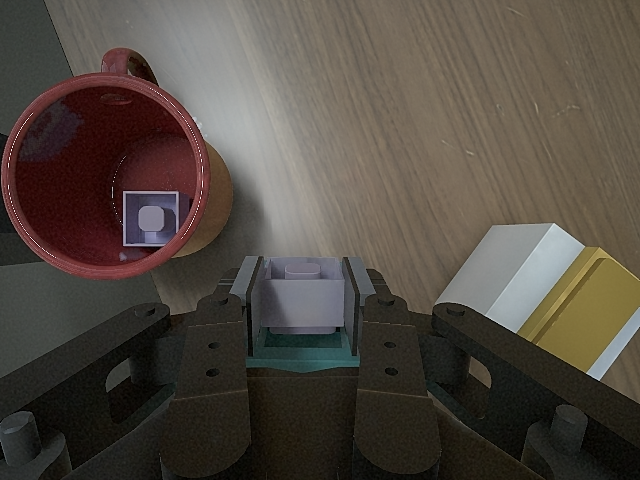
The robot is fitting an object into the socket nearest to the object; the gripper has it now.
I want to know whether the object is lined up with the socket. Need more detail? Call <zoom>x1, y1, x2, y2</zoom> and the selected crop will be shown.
<zoom>220, 180, 420, 380</zoom>
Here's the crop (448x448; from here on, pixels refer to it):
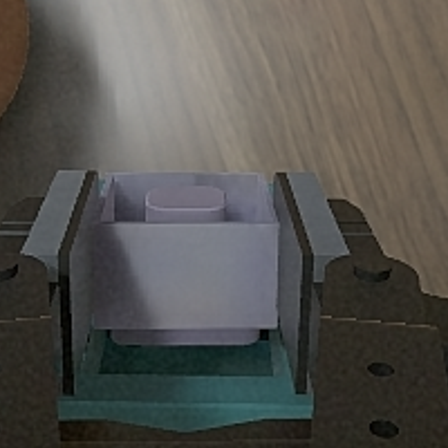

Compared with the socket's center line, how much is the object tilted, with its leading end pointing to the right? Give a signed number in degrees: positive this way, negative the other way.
+1

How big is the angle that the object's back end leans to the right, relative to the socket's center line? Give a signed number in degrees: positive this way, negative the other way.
-1

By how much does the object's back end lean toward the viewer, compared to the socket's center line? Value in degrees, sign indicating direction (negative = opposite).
-5

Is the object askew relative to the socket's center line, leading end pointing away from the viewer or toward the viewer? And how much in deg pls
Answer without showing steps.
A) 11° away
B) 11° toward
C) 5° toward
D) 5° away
C

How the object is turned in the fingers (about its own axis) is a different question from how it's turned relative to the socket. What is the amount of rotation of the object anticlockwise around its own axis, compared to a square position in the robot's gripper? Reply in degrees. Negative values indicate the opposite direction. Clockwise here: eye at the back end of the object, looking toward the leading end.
0
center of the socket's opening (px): [186, 322]
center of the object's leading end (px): [185, 314]
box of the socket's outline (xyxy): [80, 278, 285, 377]
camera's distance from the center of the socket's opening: 17.0 cm
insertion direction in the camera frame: [-0.03, 0.95, 0.30]
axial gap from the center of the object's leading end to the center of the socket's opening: 2.0 mm
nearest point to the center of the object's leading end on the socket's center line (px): [186, 313]
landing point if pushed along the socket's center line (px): [185, 323]
